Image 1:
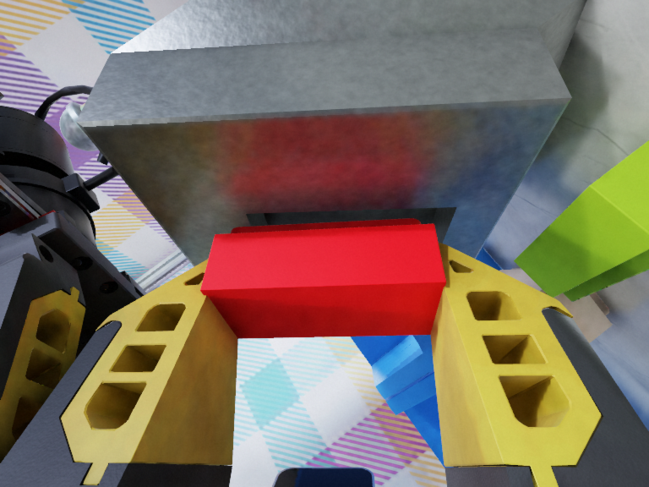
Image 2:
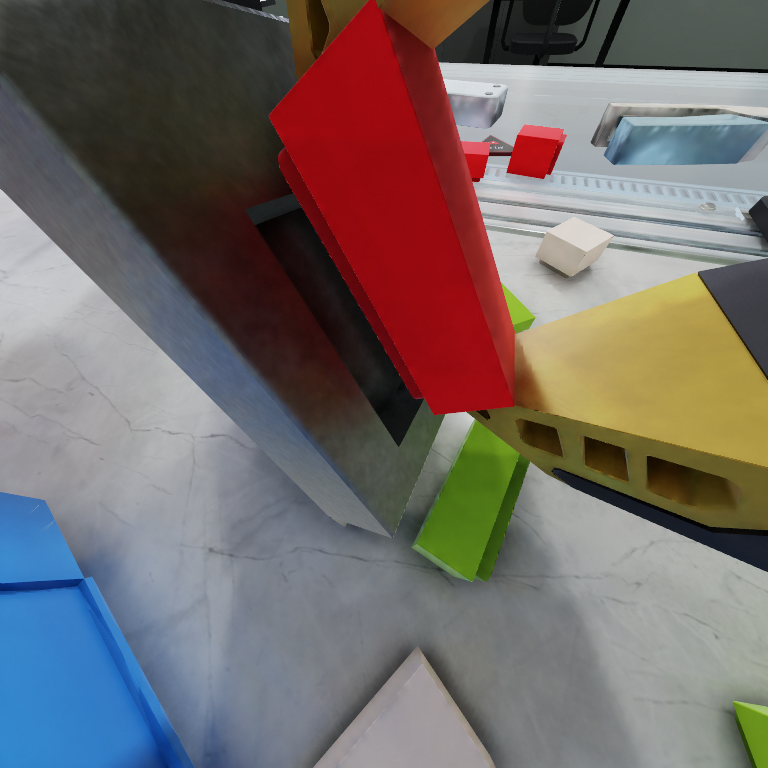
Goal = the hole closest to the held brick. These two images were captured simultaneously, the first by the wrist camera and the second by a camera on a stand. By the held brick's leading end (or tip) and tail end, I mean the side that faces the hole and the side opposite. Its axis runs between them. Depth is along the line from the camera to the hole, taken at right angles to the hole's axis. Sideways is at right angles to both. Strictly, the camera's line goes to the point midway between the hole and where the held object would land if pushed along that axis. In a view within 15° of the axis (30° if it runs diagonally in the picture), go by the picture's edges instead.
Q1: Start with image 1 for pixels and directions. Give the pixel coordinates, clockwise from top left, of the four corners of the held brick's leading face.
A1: x=228, y=226, x=422, y=216, x=414, y=267, x=250, y=273
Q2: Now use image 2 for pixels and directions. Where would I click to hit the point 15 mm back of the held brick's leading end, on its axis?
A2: x=436, y=259
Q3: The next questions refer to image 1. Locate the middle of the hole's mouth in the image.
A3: x=349, y=237
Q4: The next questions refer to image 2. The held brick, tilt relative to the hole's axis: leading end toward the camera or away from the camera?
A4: toward
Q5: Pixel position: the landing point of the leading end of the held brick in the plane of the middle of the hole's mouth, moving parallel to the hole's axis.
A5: x=363, y=290
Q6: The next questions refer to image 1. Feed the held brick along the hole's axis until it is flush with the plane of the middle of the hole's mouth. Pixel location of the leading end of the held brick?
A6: x=327, y=233
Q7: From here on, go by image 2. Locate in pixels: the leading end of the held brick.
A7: x=380, y=284
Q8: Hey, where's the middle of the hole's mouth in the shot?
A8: x=372, y=321
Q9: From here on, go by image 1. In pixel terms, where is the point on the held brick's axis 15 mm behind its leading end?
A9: x=326, y=287
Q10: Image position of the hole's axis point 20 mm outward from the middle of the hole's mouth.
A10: x=351, y=292
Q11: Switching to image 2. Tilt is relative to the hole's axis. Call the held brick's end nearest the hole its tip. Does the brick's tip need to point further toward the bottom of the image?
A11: No
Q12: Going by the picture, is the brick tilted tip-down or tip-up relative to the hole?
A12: tip-down
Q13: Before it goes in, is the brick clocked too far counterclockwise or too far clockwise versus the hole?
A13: counterclockwise
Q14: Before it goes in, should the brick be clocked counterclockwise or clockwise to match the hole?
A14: clockwise
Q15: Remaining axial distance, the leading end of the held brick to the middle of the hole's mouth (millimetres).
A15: 6 mm
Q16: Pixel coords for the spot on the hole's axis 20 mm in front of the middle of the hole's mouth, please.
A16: x=439, y=301
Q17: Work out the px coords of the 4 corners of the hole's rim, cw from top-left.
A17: x=244, y=209, x=341, y=177, x=435, y=376, x=398, y=447
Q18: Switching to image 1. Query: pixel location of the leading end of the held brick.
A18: x=327, y=248
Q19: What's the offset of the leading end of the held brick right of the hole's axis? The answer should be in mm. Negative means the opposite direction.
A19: -8
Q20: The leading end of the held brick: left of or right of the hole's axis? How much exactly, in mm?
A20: 8 mm left
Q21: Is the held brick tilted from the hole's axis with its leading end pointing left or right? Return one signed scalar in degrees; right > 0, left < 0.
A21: 1
